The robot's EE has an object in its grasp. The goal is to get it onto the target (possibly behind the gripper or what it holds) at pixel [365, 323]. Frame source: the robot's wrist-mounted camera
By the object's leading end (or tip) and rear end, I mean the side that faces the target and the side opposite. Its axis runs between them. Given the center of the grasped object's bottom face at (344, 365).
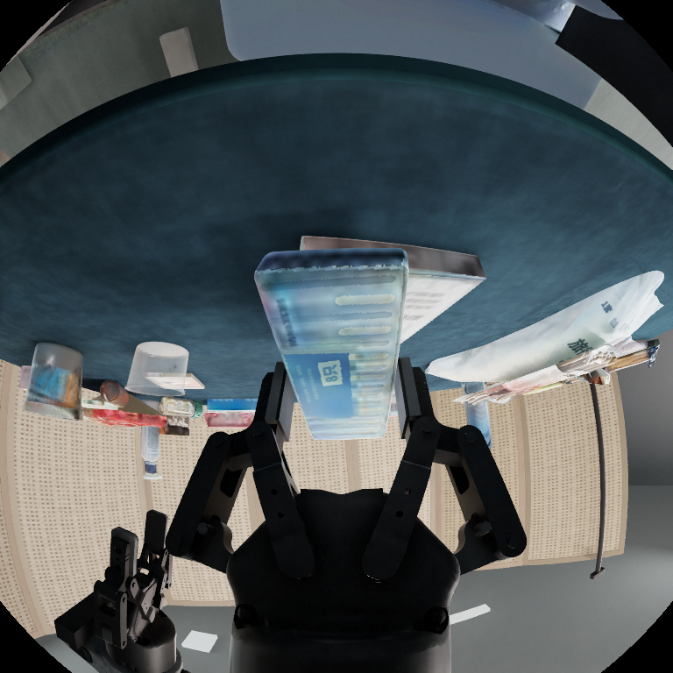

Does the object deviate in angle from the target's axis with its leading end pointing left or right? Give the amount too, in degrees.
2 degrees right
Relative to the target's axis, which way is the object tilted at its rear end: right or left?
left
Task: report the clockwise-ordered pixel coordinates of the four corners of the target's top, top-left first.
(305, 261), (488, 277), (392, 352), (286, 353)
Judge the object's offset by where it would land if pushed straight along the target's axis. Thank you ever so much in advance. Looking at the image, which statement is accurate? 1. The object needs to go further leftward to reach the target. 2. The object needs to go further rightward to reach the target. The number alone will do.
2
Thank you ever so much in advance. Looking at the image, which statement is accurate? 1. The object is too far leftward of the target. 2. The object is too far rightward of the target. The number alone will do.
1
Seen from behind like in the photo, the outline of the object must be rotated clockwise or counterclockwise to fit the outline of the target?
clockwise
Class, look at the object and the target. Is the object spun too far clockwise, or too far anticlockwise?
anticlockwise
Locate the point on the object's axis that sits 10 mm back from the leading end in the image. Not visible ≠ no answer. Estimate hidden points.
(345, 380)
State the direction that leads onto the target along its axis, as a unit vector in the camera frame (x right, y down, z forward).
[-0.07, -0.94, 0.32]
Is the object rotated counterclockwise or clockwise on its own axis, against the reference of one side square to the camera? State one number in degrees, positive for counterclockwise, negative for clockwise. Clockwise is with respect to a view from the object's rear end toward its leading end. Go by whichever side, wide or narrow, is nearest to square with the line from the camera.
+2
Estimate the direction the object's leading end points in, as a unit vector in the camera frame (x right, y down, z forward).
[0.00, -0.74, 0.67]
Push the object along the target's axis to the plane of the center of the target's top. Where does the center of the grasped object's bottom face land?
(340, 312)
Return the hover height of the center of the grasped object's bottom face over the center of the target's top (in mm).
32
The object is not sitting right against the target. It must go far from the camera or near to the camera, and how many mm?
Far from the camera, by 24 mm.
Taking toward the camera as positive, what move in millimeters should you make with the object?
-24 mm
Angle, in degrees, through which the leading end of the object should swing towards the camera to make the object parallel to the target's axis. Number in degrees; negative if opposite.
+24
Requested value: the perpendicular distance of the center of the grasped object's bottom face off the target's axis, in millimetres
28
